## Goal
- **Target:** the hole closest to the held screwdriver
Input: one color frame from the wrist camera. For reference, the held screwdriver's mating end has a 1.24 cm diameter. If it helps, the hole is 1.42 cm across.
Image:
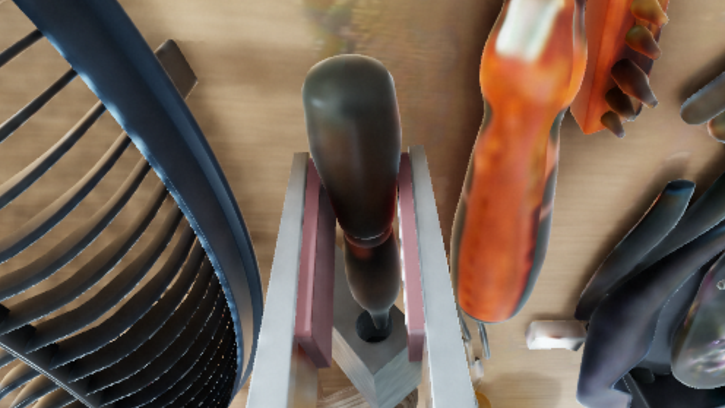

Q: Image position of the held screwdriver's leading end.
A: [381, 325]
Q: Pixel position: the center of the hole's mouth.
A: [374, 324]
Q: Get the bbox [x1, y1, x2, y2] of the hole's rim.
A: [355, 307, 393, 343]
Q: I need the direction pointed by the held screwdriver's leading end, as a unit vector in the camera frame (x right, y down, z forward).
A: [0.03, 0.66, 0.75]
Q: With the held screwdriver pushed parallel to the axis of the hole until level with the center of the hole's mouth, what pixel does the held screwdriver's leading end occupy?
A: [381, 325]
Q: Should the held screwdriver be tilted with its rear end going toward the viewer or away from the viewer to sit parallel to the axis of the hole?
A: away
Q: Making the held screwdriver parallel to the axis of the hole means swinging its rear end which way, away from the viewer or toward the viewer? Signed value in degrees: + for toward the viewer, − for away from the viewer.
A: -3
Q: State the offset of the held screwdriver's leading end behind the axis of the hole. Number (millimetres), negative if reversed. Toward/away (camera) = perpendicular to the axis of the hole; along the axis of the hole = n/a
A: -1
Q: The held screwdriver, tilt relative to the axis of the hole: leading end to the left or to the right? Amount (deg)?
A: right, 1 degree
